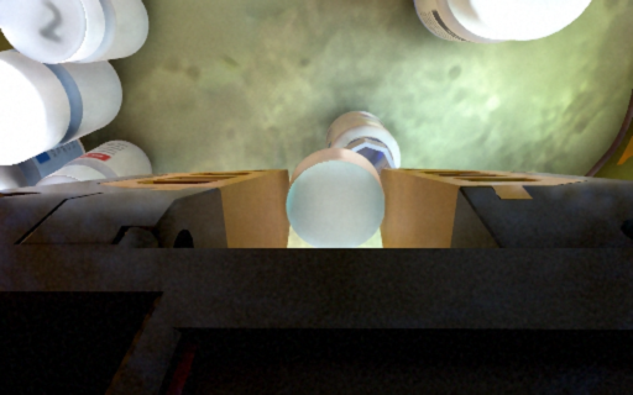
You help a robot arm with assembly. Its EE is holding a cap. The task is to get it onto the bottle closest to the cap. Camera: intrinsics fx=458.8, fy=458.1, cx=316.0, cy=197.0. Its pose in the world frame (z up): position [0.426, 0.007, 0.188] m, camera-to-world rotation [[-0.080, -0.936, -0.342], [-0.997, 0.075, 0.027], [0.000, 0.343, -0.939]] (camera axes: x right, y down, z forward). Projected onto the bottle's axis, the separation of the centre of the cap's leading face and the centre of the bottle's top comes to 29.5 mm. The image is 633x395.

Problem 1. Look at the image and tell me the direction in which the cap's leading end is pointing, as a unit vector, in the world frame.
[0.03, -0.03, -1.00]
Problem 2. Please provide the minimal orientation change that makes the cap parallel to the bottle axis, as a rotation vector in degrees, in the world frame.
[2, 2, 0]
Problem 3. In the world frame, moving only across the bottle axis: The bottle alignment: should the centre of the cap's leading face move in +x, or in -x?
-x
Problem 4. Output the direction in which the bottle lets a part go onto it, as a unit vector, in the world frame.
[0.00, 0.00, -1.00]
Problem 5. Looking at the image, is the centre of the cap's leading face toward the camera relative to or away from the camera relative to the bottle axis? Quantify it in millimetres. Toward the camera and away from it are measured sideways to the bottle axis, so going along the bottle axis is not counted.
6.1 mm toward
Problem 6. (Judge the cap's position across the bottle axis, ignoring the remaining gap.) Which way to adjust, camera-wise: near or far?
Far.
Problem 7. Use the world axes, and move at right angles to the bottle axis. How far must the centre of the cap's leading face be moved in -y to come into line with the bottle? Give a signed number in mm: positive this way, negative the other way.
11.3
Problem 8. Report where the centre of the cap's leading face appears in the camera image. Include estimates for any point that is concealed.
(335, 191)
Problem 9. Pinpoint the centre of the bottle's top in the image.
(367, 171)
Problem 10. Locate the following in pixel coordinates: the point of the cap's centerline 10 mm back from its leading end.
(335, 206)
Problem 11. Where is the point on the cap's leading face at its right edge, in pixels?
(380, 181)
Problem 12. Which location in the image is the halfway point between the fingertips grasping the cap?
(334, 193)
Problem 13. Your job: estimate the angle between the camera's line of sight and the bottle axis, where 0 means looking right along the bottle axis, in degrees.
18
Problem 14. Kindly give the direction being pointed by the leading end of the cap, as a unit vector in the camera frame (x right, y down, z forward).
[0.03, -0.38, 0.93]
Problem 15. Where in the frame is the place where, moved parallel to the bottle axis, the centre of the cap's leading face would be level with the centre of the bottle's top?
(331, 161)
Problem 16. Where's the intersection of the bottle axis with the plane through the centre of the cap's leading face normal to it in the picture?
(379, 203)
